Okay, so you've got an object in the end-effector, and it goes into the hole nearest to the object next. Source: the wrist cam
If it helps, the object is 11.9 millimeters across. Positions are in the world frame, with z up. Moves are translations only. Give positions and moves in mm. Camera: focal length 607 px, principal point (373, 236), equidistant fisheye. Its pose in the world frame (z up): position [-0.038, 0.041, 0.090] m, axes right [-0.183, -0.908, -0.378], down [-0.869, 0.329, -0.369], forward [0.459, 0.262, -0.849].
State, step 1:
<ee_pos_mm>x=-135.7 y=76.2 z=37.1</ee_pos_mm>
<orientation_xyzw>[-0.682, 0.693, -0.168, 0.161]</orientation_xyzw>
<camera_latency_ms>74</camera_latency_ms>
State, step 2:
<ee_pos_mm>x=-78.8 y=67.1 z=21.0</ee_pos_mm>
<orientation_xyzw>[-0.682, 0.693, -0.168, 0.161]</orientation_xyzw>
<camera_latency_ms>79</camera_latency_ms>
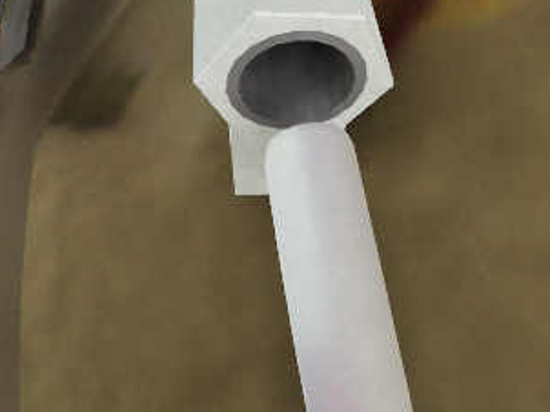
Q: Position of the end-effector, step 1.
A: x=-135.7 y=76.2 z=37.1

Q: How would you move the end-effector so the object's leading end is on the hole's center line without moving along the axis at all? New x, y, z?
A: x=-78.8 y=67.5 z=20.5

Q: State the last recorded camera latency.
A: 79 ms
